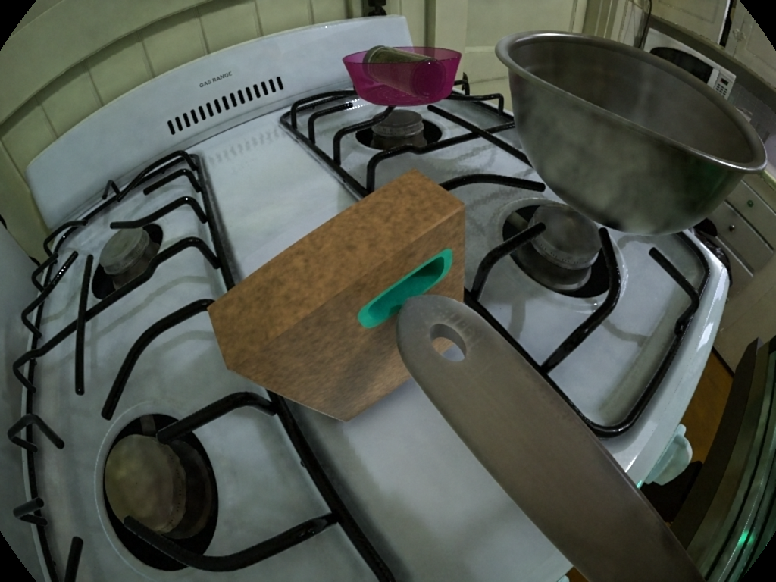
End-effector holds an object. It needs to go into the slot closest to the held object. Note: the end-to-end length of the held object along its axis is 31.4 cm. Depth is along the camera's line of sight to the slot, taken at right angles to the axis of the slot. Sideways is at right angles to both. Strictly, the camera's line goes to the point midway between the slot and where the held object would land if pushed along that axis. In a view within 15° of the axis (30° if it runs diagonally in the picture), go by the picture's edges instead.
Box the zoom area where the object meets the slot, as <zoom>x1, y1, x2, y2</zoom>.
<zoom>210, 202, 590, 582</zoom>
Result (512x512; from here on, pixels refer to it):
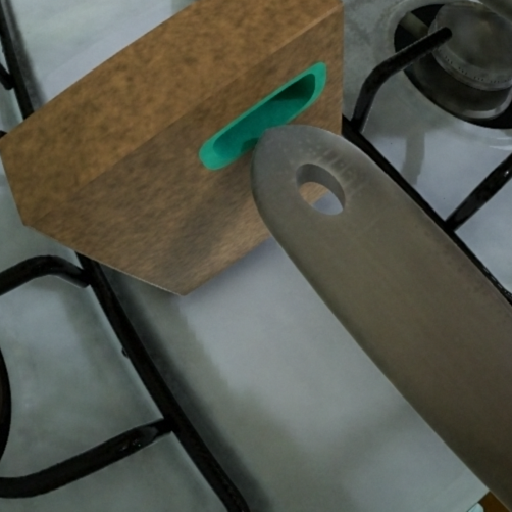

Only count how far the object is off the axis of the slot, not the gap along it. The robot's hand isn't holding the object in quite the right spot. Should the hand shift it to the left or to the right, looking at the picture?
It should shift it to the right.

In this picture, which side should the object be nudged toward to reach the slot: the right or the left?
It should be nudged toward the right.

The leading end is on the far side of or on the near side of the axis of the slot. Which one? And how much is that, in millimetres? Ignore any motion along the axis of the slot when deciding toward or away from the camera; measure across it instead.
Far side, 4.4 mm

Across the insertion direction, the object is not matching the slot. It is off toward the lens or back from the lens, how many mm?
Back from the lens, 4.4 mm.

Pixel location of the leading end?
[268, 138]

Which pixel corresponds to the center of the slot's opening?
[267, 118]

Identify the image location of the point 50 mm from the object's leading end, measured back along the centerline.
[442, 334]

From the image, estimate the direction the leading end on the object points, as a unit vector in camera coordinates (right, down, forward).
[-0.56, -0.64, 0.53]

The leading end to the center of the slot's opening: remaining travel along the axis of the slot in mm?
1.3 mm

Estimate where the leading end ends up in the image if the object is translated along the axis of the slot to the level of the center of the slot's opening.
[264, 134]

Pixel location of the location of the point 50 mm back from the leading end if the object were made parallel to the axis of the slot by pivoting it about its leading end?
[440, 334]

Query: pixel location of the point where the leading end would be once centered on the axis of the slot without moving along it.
[271, 122]

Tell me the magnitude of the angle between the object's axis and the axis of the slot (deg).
1°
